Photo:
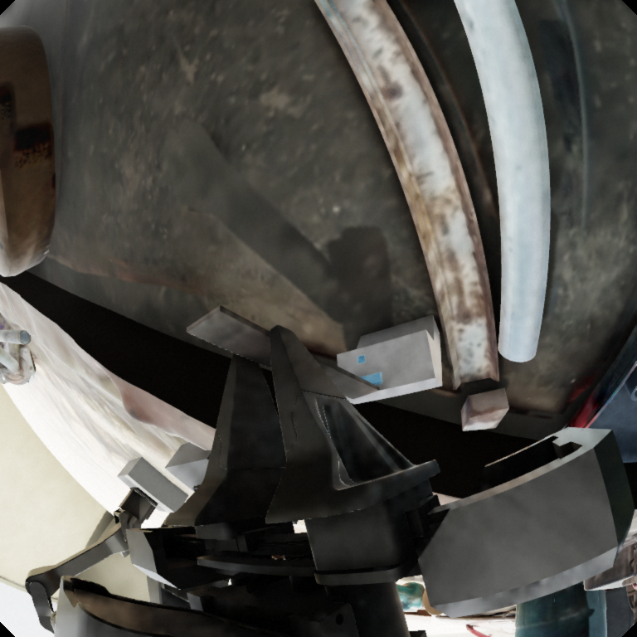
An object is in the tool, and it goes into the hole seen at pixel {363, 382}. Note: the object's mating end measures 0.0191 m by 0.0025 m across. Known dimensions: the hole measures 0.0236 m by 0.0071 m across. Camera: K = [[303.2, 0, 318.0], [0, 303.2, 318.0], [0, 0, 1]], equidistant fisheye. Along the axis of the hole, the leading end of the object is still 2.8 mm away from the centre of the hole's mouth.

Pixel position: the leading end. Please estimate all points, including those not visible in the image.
(366, 393)
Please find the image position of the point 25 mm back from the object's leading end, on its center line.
(345, 384)
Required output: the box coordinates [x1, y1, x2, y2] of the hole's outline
[346, 373, 380, 390]
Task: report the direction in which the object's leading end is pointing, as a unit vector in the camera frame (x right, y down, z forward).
[0.60, 0.40, 0.69]
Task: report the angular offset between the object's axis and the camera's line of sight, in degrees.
32
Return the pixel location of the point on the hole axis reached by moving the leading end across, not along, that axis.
(361, 381)
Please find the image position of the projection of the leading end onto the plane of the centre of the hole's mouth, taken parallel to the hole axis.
(368, 394)
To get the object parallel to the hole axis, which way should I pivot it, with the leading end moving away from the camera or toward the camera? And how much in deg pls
5° away
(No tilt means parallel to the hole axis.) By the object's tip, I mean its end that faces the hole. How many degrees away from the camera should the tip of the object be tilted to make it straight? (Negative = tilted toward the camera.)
5°
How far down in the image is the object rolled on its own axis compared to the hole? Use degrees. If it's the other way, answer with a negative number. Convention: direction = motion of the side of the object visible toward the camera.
-8
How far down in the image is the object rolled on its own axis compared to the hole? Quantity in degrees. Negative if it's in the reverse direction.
-8
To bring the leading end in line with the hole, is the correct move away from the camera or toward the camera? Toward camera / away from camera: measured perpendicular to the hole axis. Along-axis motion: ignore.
away
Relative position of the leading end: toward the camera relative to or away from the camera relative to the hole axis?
toward
